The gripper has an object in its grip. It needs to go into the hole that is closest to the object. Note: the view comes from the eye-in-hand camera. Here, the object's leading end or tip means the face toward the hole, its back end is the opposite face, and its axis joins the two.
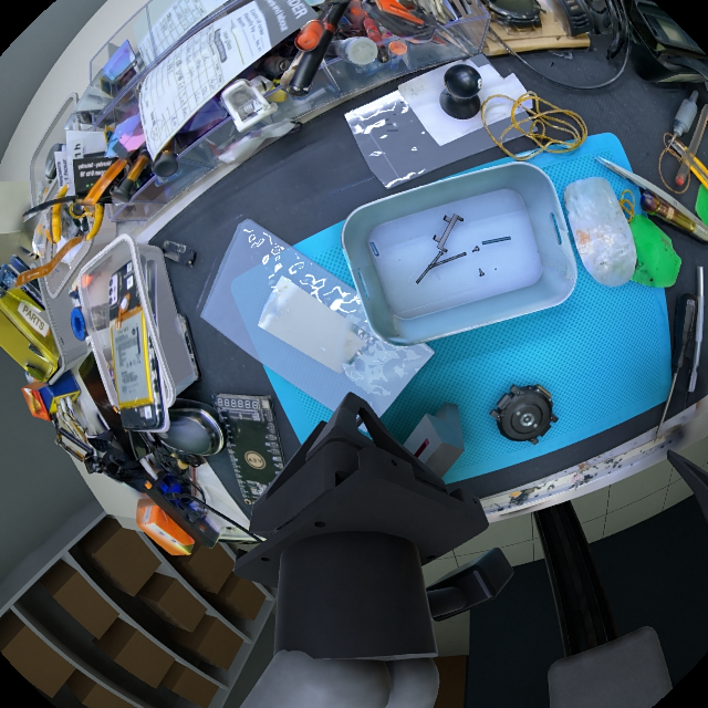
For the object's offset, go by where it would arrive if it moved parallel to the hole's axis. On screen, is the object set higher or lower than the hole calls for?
higher
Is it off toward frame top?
Yes
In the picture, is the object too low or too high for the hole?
It's too high in the picture.
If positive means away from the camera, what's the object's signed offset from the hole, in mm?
+14.7 mm
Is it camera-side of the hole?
No.
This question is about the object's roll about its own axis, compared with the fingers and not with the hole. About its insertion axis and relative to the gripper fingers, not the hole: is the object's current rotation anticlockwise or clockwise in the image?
anticlockwise
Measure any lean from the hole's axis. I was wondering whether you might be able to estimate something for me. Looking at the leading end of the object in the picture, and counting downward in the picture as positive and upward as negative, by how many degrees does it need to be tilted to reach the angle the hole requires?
-10°
